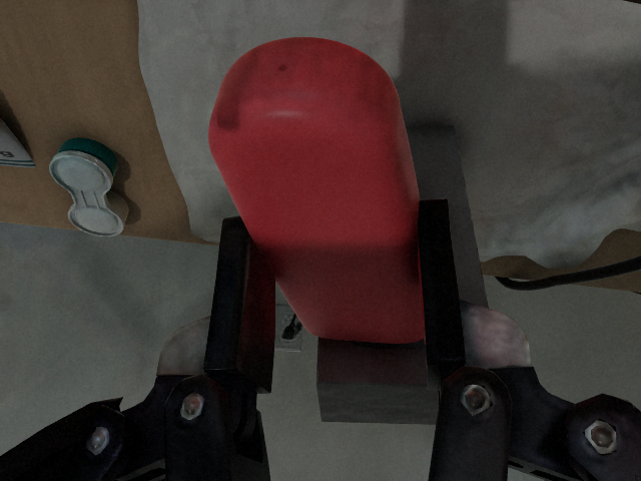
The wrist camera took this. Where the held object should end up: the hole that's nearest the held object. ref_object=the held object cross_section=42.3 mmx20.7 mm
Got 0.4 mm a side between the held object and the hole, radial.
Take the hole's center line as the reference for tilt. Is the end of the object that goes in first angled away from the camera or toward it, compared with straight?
away

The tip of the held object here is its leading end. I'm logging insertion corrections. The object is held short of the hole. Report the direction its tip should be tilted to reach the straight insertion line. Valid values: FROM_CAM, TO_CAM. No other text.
TO_CAM

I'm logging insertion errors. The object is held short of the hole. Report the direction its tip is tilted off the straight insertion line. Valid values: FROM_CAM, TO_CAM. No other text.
FROM_CAM

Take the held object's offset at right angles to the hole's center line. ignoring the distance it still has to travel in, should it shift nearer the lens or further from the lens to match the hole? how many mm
further from the lens, 3 mm

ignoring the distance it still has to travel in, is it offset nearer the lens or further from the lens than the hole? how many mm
nearer the lens, 3 mm

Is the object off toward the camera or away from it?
toward

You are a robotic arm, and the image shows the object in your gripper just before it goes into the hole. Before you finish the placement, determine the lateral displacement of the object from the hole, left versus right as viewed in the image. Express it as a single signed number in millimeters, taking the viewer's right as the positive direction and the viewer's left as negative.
-14 mm

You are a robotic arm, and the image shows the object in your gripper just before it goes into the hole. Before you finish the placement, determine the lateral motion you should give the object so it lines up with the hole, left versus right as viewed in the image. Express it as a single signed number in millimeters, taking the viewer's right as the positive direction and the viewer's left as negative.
+14 mm

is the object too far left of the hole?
yes

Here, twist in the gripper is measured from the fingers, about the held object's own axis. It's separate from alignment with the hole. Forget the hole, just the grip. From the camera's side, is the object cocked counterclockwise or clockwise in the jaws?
clockwise

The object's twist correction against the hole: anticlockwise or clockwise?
The twist correction is anticlockwise.

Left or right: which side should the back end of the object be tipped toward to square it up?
Right

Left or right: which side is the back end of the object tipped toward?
Left

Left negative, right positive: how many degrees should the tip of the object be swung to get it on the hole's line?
-8°
